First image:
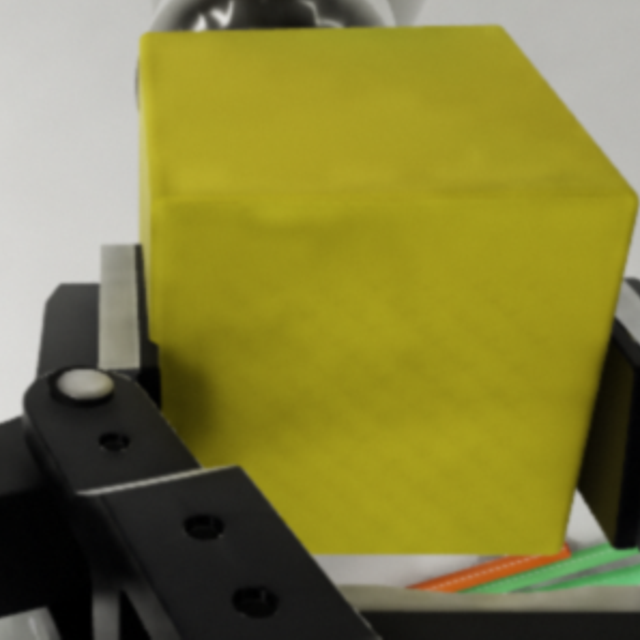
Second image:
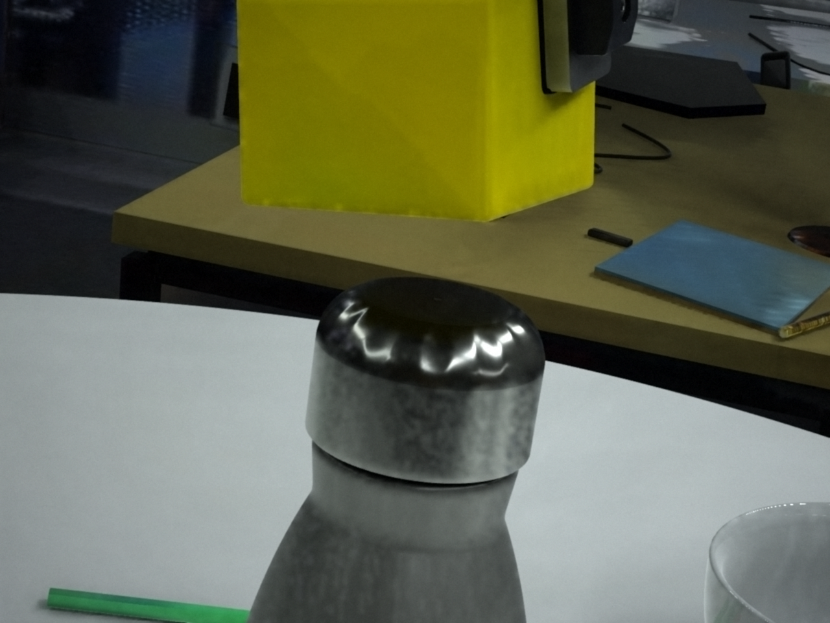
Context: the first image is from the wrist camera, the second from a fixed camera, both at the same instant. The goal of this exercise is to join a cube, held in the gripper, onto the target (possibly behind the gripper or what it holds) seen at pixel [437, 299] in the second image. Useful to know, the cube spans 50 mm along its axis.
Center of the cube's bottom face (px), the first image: [308, 184]
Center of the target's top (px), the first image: [261, 110]
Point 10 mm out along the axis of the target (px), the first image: [257, 135]
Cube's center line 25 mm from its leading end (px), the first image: [336, 274]
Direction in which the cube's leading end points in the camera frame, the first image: [0.04, -0.48, 0.88]
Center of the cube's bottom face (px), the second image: [422, 196]
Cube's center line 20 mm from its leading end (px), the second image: [422, 88]
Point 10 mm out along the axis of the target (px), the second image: [445, 247]
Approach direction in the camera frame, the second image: [-0.13, 0.94, 0.30]
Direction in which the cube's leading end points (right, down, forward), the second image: [0.00, 0.98, 0.20]
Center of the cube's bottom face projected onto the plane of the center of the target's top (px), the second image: [410, 284]
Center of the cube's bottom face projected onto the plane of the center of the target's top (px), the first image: [311, 138]
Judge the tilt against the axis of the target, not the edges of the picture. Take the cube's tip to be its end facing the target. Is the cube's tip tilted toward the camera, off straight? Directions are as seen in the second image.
Yes.
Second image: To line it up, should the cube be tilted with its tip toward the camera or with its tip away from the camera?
Tilt it 6° with its tip away from the camera.
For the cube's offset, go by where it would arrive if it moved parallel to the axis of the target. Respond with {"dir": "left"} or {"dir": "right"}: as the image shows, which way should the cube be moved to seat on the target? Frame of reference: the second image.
{"dir": "right"}
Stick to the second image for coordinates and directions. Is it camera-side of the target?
No.
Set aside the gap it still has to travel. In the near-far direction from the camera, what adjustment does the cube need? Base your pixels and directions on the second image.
Move it nearer the camera.
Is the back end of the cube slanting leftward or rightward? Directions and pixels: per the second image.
It slants leftward.
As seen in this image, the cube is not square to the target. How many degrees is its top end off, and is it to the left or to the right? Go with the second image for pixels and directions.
8 degrees, to the left
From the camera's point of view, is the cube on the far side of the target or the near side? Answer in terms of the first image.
The far side
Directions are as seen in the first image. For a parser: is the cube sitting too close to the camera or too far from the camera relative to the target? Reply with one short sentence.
It is too far from the camera.
